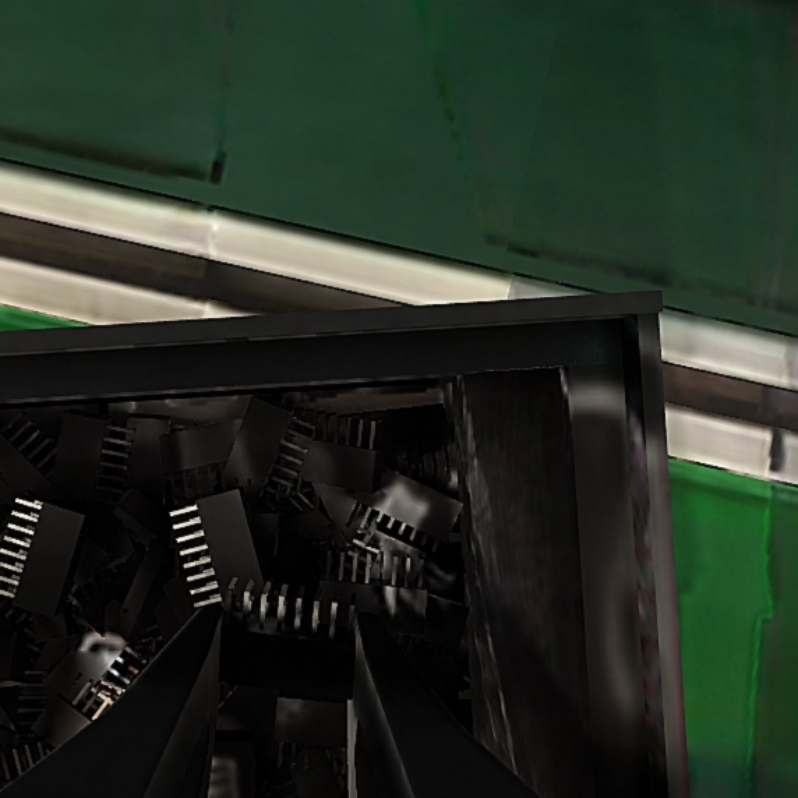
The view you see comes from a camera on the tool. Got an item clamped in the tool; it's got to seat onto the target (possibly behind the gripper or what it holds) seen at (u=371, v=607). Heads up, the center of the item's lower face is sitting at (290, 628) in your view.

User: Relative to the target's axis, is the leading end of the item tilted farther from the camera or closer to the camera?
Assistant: Closer
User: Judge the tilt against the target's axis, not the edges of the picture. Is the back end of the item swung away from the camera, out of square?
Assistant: Yes
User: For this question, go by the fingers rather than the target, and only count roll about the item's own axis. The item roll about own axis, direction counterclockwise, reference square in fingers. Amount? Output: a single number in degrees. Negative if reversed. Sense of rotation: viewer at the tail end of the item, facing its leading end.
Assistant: -1.3
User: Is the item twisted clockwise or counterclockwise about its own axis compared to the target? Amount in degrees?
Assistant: 1.0° clockwise
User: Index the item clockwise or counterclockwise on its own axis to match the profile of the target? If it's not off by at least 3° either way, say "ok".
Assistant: ok
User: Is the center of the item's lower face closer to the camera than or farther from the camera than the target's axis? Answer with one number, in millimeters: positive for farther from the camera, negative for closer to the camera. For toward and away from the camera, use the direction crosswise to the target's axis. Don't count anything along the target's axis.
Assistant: -4.8
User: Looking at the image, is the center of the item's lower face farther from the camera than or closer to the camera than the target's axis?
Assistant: Closer
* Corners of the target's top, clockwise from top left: (319, 579), (428, 589), (424, 635), (315, 625)
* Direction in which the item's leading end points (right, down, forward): [0.09, -0.17, 0.98]
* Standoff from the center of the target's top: 29.8 mm
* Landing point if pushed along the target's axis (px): (303, 577)
